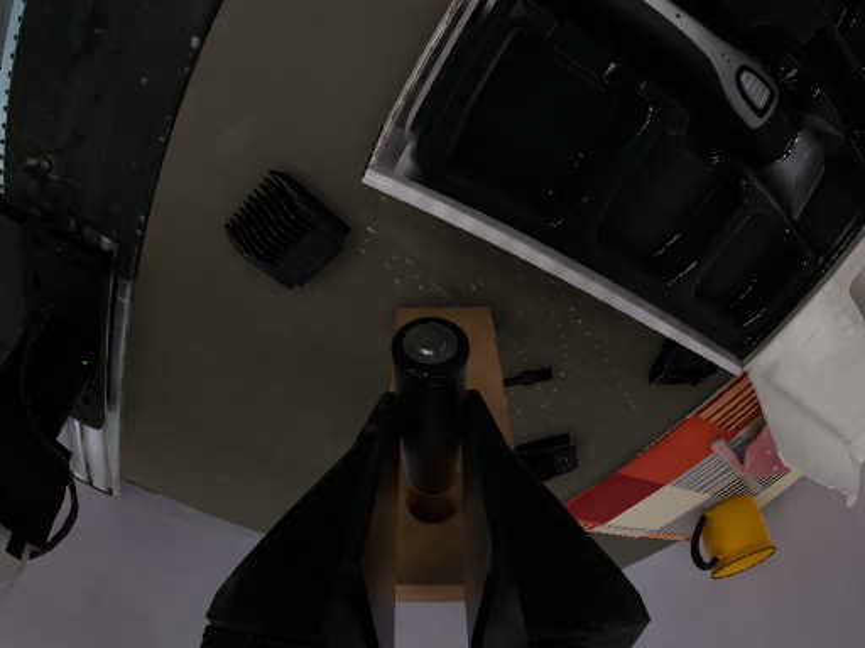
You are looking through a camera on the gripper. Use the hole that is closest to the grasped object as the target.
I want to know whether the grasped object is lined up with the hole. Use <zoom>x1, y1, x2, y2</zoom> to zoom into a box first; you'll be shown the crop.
<zoom>320, 310, 570, 560</zoom>
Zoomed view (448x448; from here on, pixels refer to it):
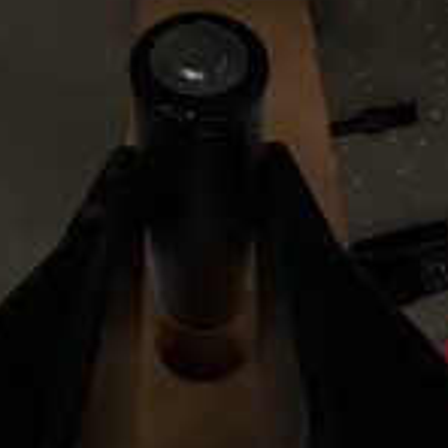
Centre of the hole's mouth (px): (202, 339)
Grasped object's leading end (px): (202, 291)
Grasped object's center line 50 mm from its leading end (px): (199, 138)
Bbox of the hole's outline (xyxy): [155, 299, 249, 382]
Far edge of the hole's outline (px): (202, 299)
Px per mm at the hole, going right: 4.8
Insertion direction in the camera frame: [0.01, 0.76, 0.64]
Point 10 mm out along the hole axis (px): (202, 317)
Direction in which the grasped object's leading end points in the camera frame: [0.01, 0.71, 0.71]
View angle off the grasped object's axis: 25.8 degrees
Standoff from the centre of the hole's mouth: 18 mm
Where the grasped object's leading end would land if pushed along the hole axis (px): (202, 332)
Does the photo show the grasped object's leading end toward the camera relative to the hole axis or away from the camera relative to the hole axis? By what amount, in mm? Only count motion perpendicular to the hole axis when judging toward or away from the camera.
Away, 2 mm
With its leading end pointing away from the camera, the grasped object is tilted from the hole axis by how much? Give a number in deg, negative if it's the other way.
4.8
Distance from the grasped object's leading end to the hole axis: 2 mm
